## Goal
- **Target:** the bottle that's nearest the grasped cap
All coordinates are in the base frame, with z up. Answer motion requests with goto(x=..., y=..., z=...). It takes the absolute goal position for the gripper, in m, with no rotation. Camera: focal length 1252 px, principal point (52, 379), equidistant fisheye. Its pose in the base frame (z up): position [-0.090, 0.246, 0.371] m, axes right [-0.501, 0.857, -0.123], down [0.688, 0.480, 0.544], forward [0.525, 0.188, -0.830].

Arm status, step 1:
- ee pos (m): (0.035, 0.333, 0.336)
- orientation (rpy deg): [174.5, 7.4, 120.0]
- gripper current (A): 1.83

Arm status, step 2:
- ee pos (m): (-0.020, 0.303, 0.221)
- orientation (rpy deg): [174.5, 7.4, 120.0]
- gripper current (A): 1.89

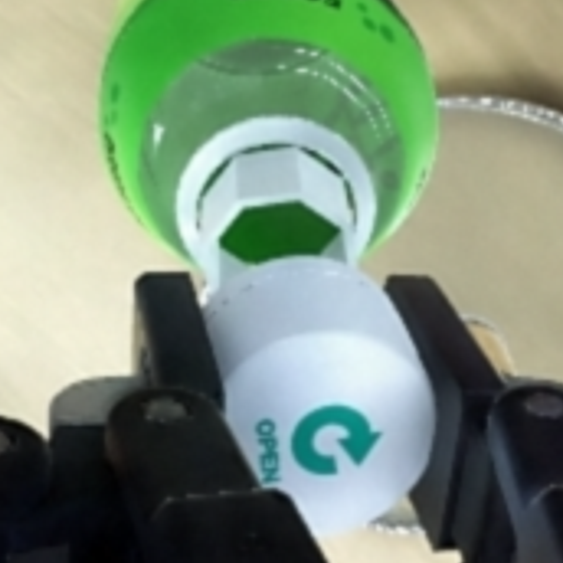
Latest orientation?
[174.5, 7.4, 120.0]
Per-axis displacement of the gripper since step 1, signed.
(-0.055, -0.030, -0.115)
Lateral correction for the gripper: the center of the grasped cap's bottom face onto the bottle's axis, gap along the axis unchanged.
goto(x=-0.020, y=0.302, z=0.221)
